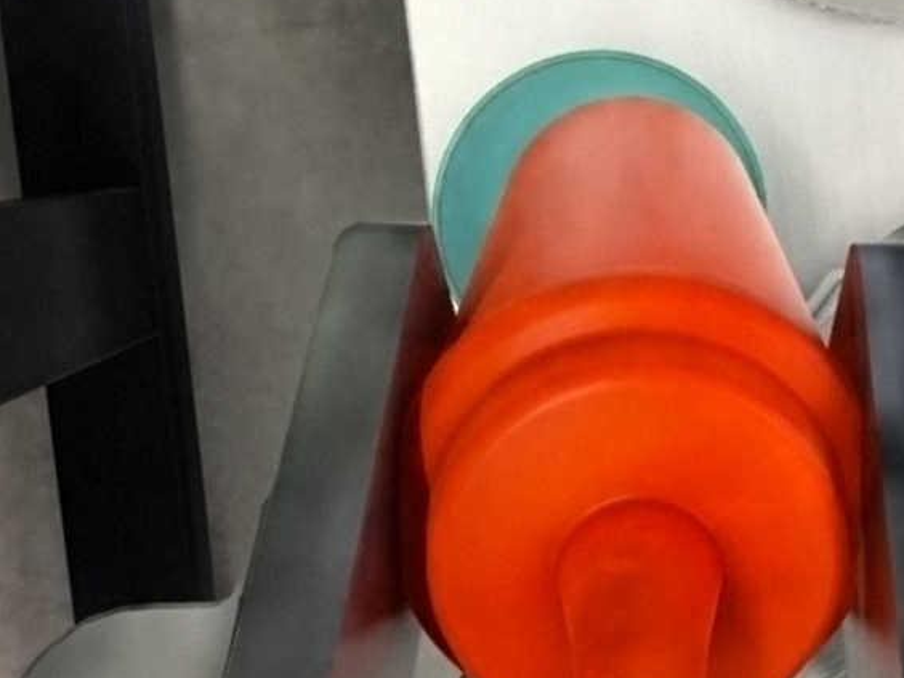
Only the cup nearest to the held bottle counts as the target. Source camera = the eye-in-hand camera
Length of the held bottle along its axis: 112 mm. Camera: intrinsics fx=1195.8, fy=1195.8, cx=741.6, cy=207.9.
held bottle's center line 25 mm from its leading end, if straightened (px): [630, 235]
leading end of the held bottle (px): [630, 219]

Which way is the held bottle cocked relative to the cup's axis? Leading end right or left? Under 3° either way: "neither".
neither
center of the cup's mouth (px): [601, 218]
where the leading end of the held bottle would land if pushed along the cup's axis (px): [630, 215]
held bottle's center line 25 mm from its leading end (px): [631, 270]
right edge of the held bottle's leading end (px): [754, 217]

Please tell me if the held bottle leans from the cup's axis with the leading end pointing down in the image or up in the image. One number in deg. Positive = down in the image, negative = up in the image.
-10

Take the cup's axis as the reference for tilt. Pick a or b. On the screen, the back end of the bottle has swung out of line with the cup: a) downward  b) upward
a

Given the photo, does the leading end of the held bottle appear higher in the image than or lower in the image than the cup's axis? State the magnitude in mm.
0 mm
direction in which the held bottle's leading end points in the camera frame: [-0.10, -0.24, 0.97]
